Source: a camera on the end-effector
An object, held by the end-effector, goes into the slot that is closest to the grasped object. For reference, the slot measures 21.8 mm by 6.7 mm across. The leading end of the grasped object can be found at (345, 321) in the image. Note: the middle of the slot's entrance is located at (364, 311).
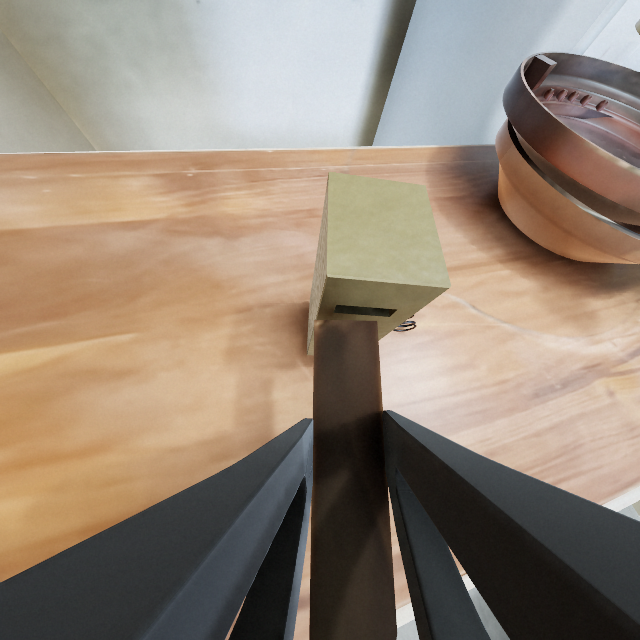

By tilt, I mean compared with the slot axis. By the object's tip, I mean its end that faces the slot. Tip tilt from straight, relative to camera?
11° toward the camera.
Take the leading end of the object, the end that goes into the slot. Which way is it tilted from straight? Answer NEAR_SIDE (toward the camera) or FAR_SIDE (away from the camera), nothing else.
NEAR_SIDE
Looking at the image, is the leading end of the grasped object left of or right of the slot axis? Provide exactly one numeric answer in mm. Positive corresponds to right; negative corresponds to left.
-6.9
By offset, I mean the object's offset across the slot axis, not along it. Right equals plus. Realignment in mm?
6.9 mm
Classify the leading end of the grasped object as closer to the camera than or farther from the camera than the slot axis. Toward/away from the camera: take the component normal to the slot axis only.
Closer
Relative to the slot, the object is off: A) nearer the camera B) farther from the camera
A
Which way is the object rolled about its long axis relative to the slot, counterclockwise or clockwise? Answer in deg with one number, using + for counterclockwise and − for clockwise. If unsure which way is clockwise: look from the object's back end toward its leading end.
+12
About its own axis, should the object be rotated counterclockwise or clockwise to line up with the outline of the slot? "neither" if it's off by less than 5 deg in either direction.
Clockwise
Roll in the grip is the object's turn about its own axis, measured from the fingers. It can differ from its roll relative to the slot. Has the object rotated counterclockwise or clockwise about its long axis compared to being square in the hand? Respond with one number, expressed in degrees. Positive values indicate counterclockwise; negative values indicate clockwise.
-1
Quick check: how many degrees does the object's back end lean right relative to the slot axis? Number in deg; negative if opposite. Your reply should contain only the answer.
-1
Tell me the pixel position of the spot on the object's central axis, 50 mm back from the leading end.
(348, 487)
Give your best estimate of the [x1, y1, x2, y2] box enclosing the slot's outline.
[333, 304, 397, 317]
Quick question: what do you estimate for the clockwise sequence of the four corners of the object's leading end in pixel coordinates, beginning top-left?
(314, 319), (377, 319), (374, 322), (316, 323)
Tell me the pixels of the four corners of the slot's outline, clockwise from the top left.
(336, 304), (397, 309), (389, 317), (333, 312)
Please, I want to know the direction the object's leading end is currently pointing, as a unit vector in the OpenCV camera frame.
[0.01, -0.98, 0.20]
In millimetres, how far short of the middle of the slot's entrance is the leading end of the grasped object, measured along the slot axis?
4.6 mm
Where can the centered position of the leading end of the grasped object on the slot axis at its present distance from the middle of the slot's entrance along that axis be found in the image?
(365, 323)
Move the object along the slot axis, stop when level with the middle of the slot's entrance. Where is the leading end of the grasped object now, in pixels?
(344, 309)
